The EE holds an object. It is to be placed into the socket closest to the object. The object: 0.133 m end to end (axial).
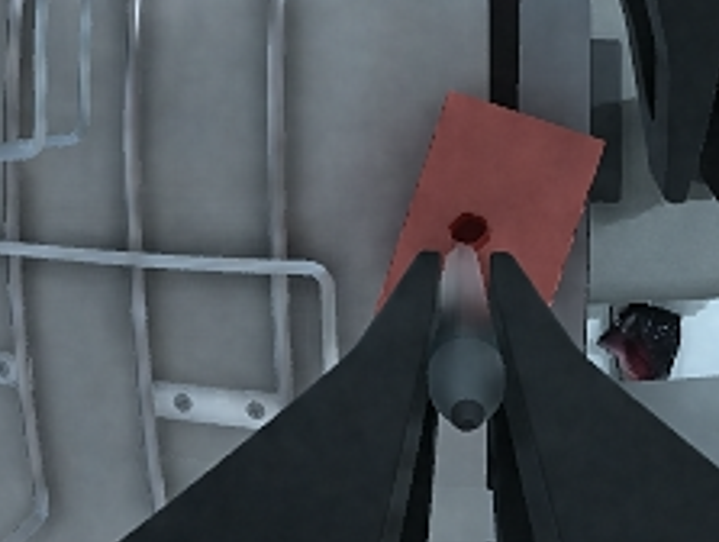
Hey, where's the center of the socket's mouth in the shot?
[468, 233]

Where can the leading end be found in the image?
[462, 262]

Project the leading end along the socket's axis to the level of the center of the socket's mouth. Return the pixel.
[461, 256]

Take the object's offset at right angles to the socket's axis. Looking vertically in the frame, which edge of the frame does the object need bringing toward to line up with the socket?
The top edge

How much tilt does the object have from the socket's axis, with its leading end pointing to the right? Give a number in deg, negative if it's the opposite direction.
+1

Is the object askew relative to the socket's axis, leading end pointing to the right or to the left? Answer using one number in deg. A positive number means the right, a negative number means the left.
+1

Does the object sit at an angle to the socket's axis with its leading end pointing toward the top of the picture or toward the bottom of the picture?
Down

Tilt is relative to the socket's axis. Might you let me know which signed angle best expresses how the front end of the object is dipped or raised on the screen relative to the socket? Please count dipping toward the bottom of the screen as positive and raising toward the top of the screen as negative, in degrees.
+4°
